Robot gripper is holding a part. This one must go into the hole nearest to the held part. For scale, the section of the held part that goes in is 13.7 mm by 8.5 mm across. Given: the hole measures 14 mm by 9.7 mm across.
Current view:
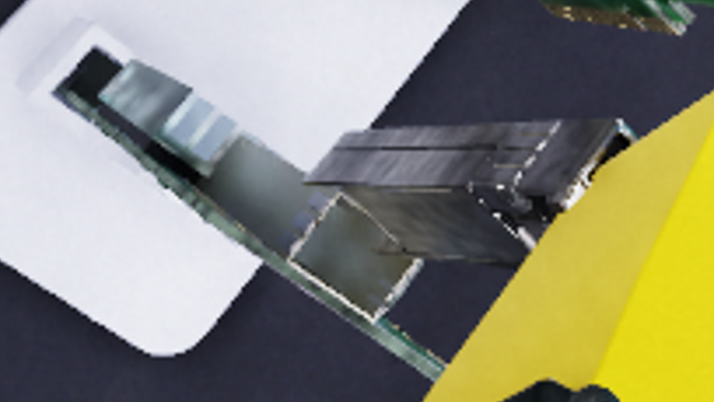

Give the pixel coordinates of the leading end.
[357, 191]

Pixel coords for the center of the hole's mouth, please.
[356, 257]

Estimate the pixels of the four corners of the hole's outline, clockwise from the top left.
[340, 194], [420, 254], [373, 319], [289, 260]

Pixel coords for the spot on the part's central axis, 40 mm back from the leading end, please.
[536, 198]

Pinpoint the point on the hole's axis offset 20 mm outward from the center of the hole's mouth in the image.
[417, 298]

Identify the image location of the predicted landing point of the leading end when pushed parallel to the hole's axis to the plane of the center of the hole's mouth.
[353, 190]

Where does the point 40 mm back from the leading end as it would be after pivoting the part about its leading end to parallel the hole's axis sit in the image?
[496, 269]

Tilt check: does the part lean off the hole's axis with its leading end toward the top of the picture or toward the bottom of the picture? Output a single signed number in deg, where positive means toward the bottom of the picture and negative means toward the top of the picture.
8.9

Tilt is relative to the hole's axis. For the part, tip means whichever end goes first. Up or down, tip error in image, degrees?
Down 8.9°

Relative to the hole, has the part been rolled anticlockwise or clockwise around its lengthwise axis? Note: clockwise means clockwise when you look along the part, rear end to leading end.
clockwise

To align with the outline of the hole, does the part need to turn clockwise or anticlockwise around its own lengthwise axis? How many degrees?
anticlockwise, 7.6°

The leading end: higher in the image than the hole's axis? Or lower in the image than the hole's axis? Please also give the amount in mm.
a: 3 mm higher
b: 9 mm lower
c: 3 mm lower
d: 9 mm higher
d

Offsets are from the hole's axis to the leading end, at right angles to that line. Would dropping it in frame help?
Yes

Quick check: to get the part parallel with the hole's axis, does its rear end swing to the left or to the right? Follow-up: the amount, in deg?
left, 6.8°

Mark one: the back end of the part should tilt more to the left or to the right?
left
